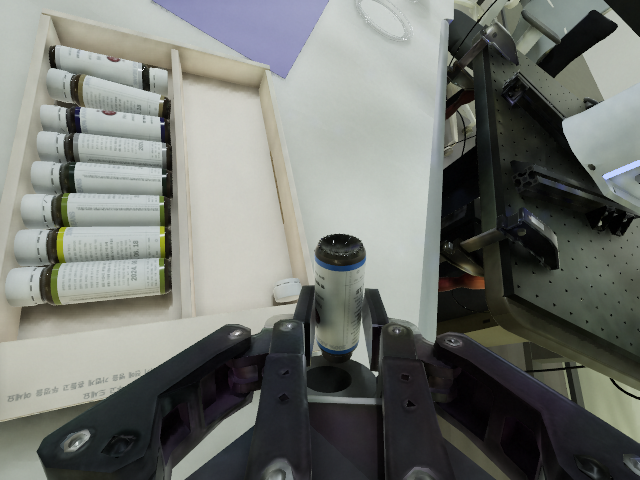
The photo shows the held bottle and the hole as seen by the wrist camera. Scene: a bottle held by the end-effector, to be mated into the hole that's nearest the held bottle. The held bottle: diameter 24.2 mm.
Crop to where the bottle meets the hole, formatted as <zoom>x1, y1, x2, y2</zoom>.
<zoom>190, 180, 470, 460</zoom>
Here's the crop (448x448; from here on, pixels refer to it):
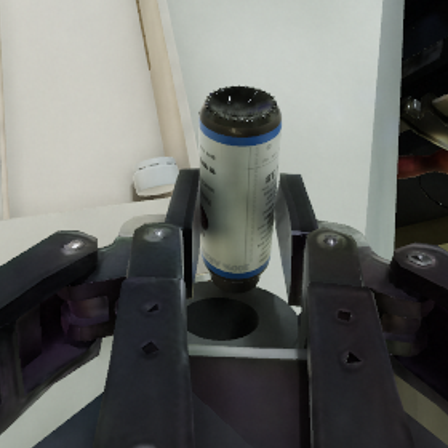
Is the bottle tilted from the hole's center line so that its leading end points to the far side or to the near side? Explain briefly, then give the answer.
If it were straight, the bottle would be seen about 65° from end-on
It's seen about 40° from end-on
Its back end leans 65 - 40 = 25° to the near side, so its leading end points to the far side
Final answer: Far side
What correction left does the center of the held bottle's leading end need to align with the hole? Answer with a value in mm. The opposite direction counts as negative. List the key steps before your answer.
Leading end at [235, 271], hole at [219, 317]
Gap along the axis ≈ 7.3 mm
Pushed straight in, it lands at [234, 291]
Its miss has a component of 14.6 px right
Scale that way ≈ 2.94 px/mm
Offset = 14.6 / 2.94 = 5.0 mm
Final answer: 5.0
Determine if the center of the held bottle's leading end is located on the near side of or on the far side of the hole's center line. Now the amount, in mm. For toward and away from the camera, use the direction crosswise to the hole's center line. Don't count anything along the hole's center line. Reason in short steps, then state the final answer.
Leading end at [235, 271], hole at [219, 317]
Gap along the axis ≈ 7.3 mm
Pushed straight in, it lands at [234, 291]
Its miss has a component of 26.2 px to the far side
Scale that way ≈ 1.51 px/mm
Offset = 26.2 / 1.51 = 17.4 mm
Final answer: Far side, 17.4 mm
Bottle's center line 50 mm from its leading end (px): [238, 158]
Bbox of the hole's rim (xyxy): [180, 297, 259, 340]
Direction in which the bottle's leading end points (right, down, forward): [0.00, 0.87, 0.49]
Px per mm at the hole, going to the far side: 1.7
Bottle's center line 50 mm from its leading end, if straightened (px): [237, 133]
